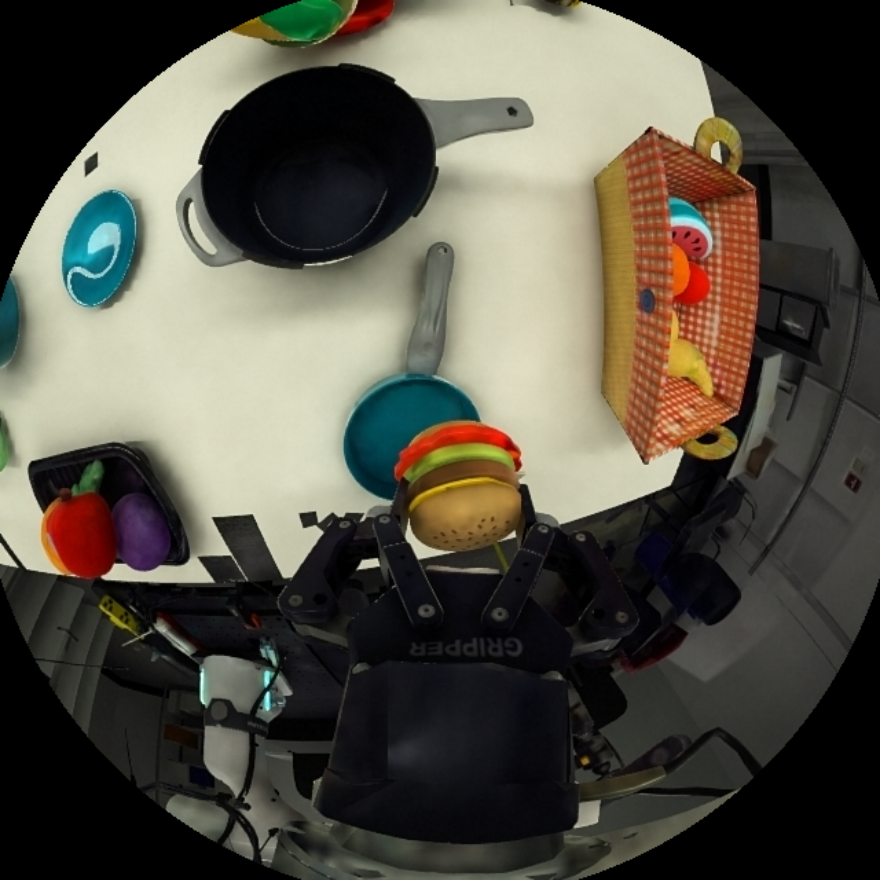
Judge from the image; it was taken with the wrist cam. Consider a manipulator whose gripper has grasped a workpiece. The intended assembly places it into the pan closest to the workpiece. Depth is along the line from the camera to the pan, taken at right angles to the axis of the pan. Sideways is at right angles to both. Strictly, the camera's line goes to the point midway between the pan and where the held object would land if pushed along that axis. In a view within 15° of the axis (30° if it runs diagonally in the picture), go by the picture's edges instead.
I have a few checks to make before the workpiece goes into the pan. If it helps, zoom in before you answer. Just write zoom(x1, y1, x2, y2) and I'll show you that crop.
zoom(190, 200, 610, 620)
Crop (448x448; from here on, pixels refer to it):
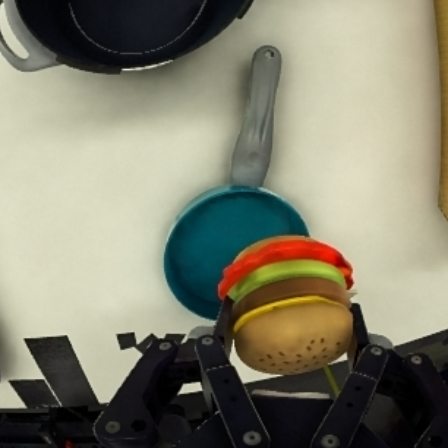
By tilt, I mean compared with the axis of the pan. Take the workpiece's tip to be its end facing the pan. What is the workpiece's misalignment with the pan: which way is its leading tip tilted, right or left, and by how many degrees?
Right, 14 degrees
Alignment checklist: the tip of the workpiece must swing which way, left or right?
left
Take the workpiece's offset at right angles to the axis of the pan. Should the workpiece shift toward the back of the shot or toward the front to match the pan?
Toward the back
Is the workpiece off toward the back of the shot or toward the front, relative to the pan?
Toward the front
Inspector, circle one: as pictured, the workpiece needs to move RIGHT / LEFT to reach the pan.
Left
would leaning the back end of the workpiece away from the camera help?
no
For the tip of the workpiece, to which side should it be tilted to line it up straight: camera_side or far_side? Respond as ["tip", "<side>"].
["tip", "far_side"]
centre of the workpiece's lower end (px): [280, 264]
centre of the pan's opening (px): [240, 262]
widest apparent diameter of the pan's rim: 145 px
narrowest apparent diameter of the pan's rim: 126 px
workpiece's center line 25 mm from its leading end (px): [287, 300]
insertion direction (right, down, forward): [-0.25, -0.47, 0.84]
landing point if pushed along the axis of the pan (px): [261, 232]
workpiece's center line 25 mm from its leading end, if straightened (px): [293, 287]
